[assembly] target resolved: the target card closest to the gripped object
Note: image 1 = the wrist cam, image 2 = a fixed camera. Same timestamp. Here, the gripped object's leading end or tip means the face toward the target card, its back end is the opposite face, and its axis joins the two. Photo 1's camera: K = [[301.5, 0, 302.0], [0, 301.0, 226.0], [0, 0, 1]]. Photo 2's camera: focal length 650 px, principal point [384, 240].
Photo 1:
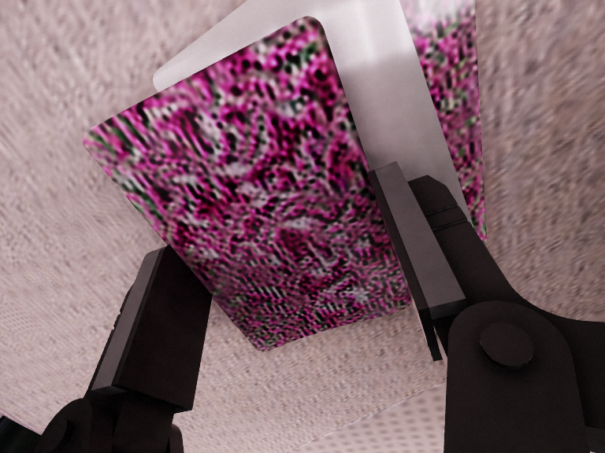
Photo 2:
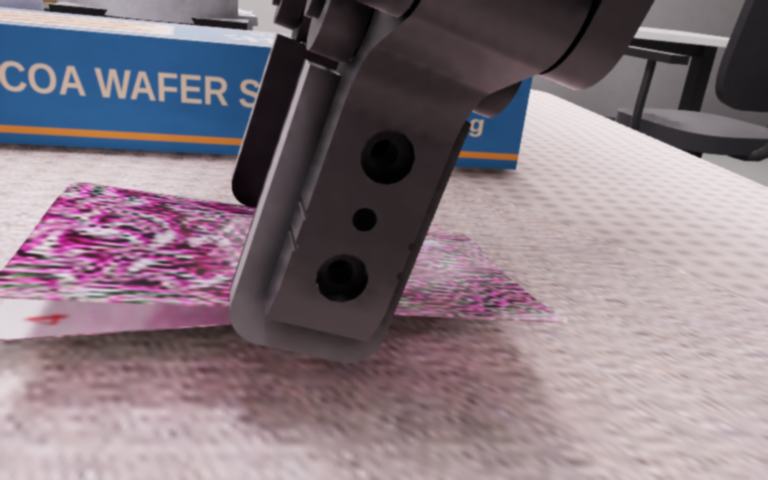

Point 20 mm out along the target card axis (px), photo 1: [335, 210]
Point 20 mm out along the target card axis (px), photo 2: [247, 167]
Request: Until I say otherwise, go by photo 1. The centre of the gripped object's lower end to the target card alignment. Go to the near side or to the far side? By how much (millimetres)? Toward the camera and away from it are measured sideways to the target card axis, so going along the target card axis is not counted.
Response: 16.2 mm to the near side
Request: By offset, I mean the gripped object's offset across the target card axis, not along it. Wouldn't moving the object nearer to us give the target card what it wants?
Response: Yes
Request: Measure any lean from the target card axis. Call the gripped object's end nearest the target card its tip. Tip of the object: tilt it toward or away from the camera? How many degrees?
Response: Away, 2.6°
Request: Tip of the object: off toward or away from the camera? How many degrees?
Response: Toward, 2.6°
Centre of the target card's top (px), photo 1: [334, 175]
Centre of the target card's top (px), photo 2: [244, 257]
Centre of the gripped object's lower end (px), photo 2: [290, 257]
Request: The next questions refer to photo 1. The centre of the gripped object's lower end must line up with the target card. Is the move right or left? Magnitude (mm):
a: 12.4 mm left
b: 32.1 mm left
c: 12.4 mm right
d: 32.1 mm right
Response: c
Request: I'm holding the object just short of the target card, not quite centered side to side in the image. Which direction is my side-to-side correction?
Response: Rightward.
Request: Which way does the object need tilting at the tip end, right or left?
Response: Right
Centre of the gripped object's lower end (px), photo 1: [280, 235]
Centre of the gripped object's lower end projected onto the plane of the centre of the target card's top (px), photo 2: [288, 296]
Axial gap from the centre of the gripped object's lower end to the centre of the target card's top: 8.3 mm
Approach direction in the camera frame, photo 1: [0.07, -0.53, 0.85]
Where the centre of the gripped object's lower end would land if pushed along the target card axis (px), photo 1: [284, 220]
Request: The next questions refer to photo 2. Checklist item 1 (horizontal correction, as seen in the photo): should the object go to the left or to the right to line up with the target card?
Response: Left
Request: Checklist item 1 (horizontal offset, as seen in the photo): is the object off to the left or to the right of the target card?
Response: Right
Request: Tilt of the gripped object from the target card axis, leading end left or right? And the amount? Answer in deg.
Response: 4.9 deg left
